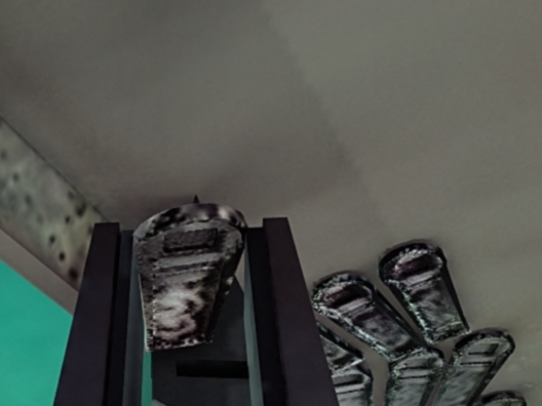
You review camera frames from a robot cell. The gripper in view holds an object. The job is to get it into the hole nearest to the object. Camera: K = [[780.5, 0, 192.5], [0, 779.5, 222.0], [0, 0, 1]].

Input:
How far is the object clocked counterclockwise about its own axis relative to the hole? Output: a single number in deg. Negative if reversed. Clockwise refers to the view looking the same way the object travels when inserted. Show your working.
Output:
Across its leading end, its midline runs from (145, 346) to (211, 336)
Matched to the hole, that would run from (144, 342) to (211, 340)
So it's rolled about 8° counterclockwise
Answer: 8
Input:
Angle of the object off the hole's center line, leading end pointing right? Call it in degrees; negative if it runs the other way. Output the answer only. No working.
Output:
4
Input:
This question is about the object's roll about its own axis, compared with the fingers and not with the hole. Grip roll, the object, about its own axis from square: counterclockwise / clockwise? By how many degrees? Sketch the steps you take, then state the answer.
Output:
Across its leading end, its midline runs from (145, 346) to (211, 336)
Square in the fingers, that would run from (144, 341) to (211, 341)
So it's rolled about 9° counterclockwise
Answer: counterclockwise, 9 deg
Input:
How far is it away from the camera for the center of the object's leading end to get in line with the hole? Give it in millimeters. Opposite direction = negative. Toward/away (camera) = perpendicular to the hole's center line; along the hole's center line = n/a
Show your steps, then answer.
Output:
Leading end at (178, 341), hole at (213, 368)
Gap along the axis ≈ 2.1 mm
Pushed straight in, it lands at (176, 346)
Its miss has a component of 7.4 px farther from the camera
Scale that way ≈ 3.89 px/mm
Offset = 7.4 / 3.89 = 1.9 mm
Answer: -1.9
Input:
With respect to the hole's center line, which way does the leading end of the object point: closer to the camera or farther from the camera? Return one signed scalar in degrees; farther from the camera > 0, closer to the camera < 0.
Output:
13
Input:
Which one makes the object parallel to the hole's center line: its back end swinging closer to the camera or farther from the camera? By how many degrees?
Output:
farther, 13 deg
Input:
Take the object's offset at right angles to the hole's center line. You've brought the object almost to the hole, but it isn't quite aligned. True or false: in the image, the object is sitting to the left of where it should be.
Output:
True
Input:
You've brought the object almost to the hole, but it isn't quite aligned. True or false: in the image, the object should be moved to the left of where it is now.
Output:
False
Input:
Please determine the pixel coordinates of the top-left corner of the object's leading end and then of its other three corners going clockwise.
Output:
(144, 339), (209, 329), (212, 342), (146, 352)
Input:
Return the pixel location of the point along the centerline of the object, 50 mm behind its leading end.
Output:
(191, 229)
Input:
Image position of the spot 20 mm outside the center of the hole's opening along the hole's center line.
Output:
(234, 318)
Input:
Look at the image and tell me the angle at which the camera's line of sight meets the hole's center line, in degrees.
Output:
32 deg
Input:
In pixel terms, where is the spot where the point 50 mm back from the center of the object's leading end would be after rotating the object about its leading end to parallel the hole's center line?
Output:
(231, 187)
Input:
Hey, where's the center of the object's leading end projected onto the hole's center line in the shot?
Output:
(215, 363)
